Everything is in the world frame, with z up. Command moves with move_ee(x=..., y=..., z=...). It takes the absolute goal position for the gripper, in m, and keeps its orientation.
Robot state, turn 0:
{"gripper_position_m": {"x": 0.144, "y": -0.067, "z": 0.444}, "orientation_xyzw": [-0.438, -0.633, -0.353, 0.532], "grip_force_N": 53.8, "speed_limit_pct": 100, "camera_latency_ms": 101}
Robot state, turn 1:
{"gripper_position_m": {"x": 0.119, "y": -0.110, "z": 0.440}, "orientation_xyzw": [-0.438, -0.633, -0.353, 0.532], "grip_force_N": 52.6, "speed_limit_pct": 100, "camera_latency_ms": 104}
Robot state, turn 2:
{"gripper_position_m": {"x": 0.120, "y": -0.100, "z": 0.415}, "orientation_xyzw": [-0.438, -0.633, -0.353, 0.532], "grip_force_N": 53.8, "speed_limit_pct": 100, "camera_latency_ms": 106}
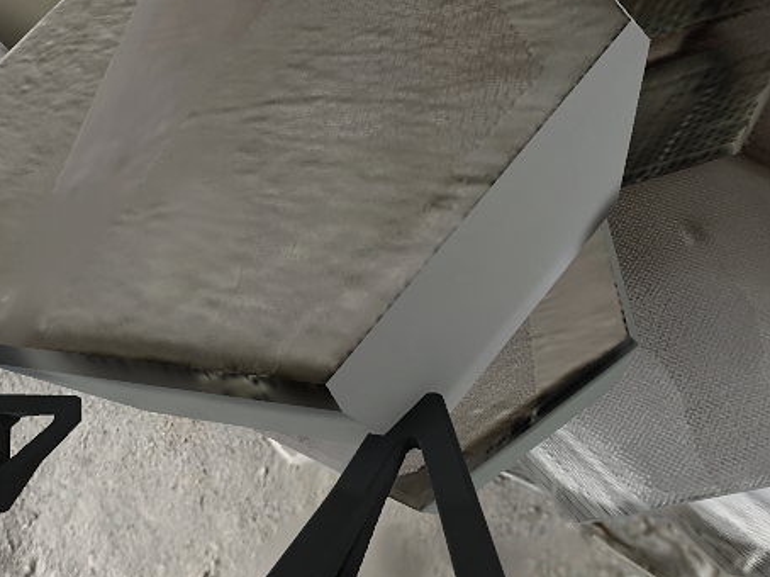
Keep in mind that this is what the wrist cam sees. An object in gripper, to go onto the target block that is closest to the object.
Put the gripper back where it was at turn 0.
move_ee(x=0.144, y=-0.067, z=0.444)
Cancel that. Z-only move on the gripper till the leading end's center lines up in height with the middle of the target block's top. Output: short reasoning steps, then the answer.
Now at {"x": 0.120, "y": -0.100, "z": 0.415}
Move by {"x": 0.000, "y": 0.000, "z": -0.033}
x: 0.120 + 0.000 = 0.120
y: -0.100 + 0.000 = -0.100
z: 0.415 - 0.033 = 0.382
Answer: move_ee(x=0.120, y=-0.100, z=0.382)
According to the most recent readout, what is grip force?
53.8 N
